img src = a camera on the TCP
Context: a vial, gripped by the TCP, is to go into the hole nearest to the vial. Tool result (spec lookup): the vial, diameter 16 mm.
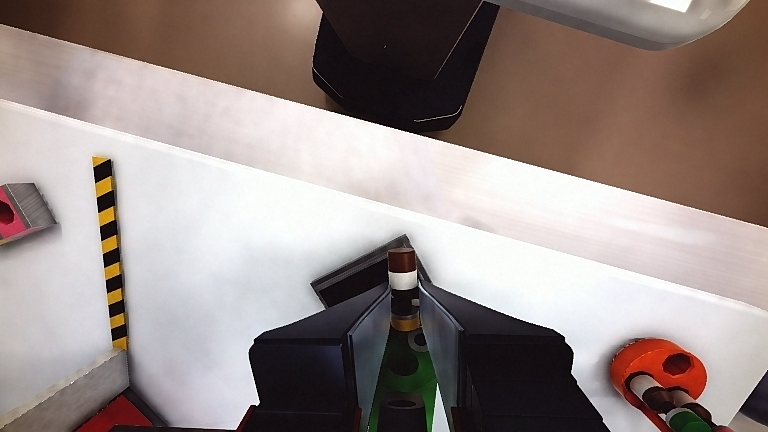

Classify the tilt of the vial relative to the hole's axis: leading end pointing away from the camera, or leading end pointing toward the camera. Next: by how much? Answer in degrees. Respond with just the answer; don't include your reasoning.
9° toward
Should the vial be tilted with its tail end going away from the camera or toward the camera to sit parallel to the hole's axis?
toward
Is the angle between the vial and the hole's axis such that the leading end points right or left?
right
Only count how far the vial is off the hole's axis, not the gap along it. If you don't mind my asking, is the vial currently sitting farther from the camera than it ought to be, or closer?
farther
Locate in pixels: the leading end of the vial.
(405, 324)
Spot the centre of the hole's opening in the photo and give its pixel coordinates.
(402, 361)
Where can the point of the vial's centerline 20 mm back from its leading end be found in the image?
(403, 289)
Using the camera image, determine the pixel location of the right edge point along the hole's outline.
(418, 364)
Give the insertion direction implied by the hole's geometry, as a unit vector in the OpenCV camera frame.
[-0.06, 0.98, 0.19]
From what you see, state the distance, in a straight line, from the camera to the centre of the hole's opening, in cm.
15.8 cm
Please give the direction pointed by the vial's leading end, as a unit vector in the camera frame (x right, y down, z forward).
[0.06, 1.00, 0.02]
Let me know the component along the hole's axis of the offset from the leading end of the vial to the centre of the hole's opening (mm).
21.2
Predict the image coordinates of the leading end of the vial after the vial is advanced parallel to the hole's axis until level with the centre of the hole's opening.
(402, 356)
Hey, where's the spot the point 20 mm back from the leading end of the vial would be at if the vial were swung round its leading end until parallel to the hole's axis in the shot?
(408, 292)
